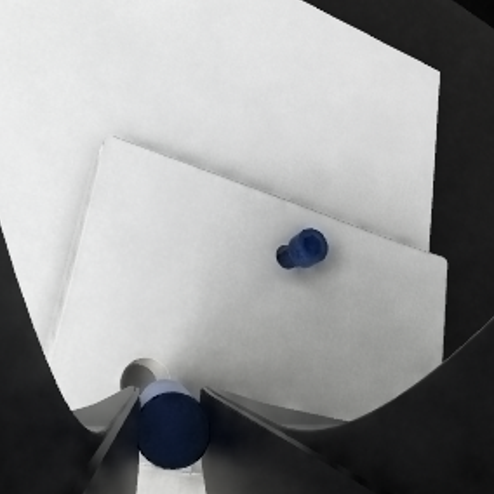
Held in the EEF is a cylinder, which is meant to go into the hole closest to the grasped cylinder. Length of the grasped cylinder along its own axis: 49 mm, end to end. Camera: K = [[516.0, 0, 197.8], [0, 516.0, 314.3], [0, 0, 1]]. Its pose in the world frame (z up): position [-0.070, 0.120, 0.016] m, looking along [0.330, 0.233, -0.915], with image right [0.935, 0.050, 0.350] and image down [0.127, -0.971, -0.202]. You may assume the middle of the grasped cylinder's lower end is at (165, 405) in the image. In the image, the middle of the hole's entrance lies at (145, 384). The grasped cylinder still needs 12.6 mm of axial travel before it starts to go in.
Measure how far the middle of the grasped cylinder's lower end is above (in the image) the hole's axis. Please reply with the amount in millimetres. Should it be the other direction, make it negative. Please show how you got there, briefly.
Leading end at (165, 405), hole at (145, 384)
Gap along the axis ≈ 12.6 mm
Pushed straight in, it lands at (154, 407)
Its miss has a component of 24.4 px down in the image
Scale that way ≈ 3.16 px/mm
Offset = 24.4 / 3.16 = 7.7 mm
Answer: -7.7

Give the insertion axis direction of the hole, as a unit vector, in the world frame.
[0.00, 0.00, -1.00]

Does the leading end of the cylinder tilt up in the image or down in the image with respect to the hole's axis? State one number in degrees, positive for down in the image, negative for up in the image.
-5

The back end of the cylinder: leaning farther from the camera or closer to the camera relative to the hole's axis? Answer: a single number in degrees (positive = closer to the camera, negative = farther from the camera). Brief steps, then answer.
Leading end at (165, 405)
30 mm back along its center line: (169, 418)
If it were straight, that would be at (202, 400)
The difference has a component of 33.4 px closer to the camera
At about 3.93 px/mm, that's 33.4 / 3.93 = 8.5 mm
Its back end leans asin(8.5 / 30) = 16° that way, so its leading end points farther from the camera
Answer: +16

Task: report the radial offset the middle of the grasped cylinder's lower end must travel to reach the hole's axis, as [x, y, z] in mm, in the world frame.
[-3.3, 7.1, 0.0]

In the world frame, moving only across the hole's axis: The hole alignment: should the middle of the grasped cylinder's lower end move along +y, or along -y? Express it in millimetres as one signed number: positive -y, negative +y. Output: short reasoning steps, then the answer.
Move down in the image ≈ -7.7 mm, along [0.28, -0.96, 0.00]
Move farther from the camera ≈ -1.2 mm, along [0.96, 0.28, 0.00]
y: -7.7 × -0.96 + -1.2 × 0.28 = 7.1 mm
Answer: -7.1

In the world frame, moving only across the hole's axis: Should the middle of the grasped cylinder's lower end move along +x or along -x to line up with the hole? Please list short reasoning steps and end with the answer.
Move down in the image ≈ -7.7 mm, along [0.28, -0.96, 0.00]
Move farther from the camera ≈ -1.2 mm, along [0.96, 0.28, 0.00]
x: -7.7 × 0.28 + -1.2 × 0.96 = -3.3 mm
Answer: -x

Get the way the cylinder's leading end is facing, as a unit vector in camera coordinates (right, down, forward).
[-0.09, 0.07, 0.99]

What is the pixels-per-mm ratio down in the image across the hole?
3.1
